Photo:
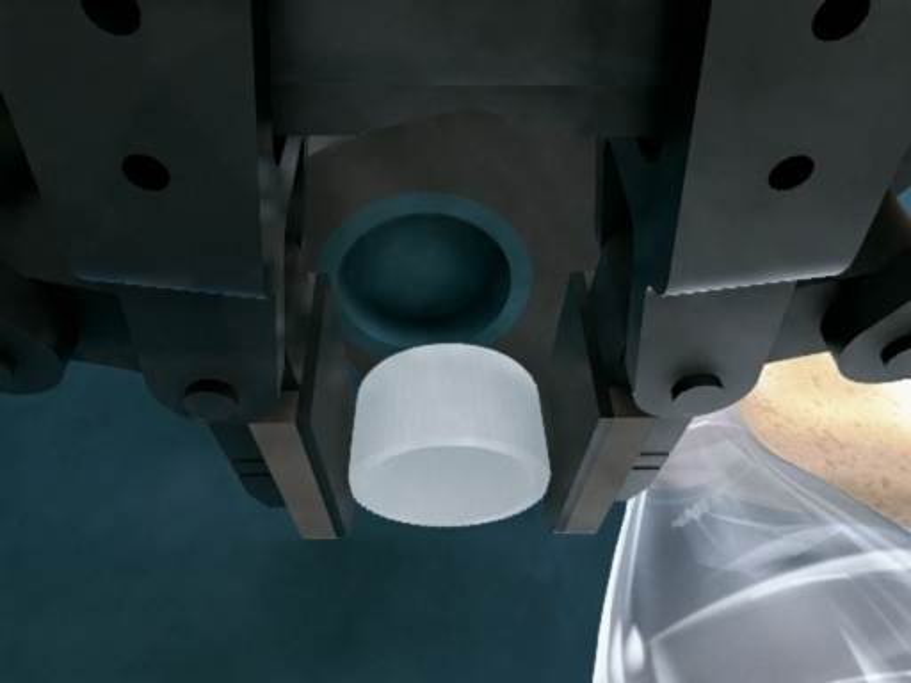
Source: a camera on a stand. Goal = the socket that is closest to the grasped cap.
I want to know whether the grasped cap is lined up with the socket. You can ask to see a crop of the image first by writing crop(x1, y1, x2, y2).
crop(170, 170, 630, 630)
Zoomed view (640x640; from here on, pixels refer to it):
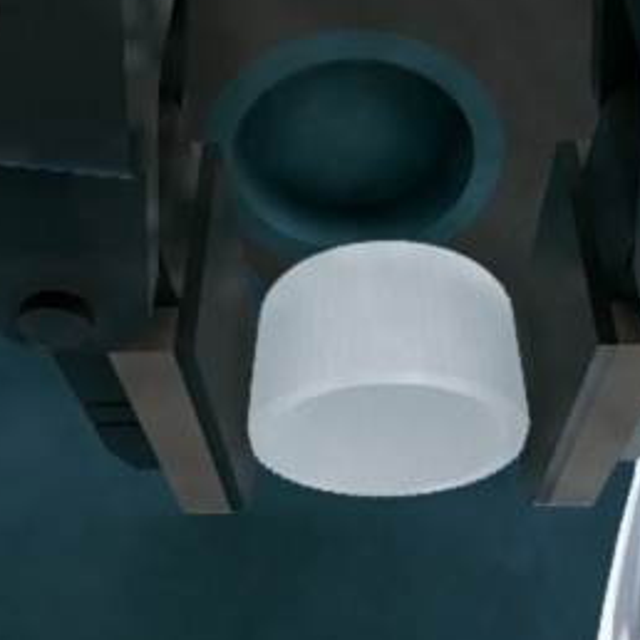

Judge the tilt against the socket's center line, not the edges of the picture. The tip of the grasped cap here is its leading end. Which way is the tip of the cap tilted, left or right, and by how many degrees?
Right, 3 degrees

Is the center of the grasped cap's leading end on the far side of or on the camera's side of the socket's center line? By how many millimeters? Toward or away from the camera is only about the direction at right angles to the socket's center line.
Far side, 5 mm

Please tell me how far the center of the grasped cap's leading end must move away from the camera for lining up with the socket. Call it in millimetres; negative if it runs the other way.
-5

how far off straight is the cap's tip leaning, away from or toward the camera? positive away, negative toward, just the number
-8°

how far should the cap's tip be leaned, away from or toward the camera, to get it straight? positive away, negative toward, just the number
+8°

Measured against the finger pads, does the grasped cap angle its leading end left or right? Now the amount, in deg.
0°

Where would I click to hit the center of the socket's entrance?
[354, 162]

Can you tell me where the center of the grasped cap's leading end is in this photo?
[386, 310]

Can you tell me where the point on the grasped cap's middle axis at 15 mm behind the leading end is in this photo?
[388, 421]

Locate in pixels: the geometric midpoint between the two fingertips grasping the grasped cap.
[388, 403]

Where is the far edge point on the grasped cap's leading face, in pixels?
[389, 372]

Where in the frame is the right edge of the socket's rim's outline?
[474, 155]

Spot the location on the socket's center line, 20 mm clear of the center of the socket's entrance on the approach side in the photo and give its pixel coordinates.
[359, 265]

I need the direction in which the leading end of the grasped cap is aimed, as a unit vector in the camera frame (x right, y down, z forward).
[-0.02, -0.78, 0.62]

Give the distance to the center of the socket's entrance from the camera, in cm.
12.4 cm

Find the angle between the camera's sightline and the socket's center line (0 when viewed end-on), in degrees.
39°

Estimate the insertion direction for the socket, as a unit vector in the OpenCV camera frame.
[-0.07, -0.69, 0.72]

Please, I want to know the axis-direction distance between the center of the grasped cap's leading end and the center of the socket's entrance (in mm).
24 mm

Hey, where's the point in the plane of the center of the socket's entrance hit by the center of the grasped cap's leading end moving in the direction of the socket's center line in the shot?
[376, 187]
